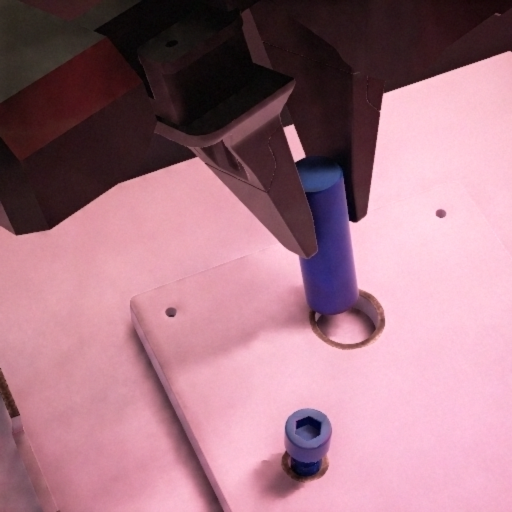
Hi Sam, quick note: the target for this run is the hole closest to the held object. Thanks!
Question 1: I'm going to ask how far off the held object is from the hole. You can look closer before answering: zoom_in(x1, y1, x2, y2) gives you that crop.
zoom_in(210, 180, 440, 410)
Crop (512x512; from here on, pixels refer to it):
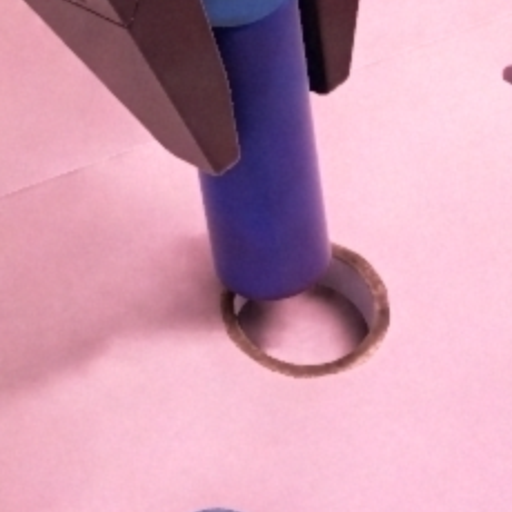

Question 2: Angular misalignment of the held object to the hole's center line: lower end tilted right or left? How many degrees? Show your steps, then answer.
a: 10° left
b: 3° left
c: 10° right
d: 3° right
Lower end at x=272, y=259
30 mm back along its center line: x=247, y=98
If it were straight, that would be at x=286, y=126
The difference has a component of 41.4 px left
At about 7.96 px/mm, that's 41.4 / 7.96 = 5.2 mm
Its rear end leans asin(5.2 / 30) = 10° that way, so its lower end points right
Answer: c

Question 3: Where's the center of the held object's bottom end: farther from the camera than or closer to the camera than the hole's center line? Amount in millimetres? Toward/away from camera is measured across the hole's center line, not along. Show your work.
Lower end at x=272, y=259, hole at x=304, y=306
Gap along the axis ≈ 3.3 mm
Pushed straight in, it lands at x=271, y=273
Its miss has a component of 28.9 px farther from the camera
Scale that way ≈ 6.27 px/mm
Offset = 28.9 / 6.27 = 4.6 mm
Answer: farther, 4.6 mm

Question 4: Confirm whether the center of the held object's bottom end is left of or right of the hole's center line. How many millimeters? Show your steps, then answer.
Lower end at x=272, y=259, hole at x=304, y=306
Gap along the axis ≈ 3.3 mm
Pushed straight in, it lands at x=271, y=273
Its miss has a component of 37.0 px left
Scale that way ≈ 7.53 px/mm
Offset = 37.0 / 7.53 = 4.9 mm
Answer: left, 4.9 mm

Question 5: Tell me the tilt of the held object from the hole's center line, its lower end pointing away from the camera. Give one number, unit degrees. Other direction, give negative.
-8
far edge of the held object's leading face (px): x=278, y=217
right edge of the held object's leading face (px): x=331, y=259
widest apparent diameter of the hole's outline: 141 px
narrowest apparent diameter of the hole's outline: 116 px
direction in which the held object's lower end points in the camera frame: [0.14, 0.70, 0.70]
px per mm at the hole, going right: 7.6
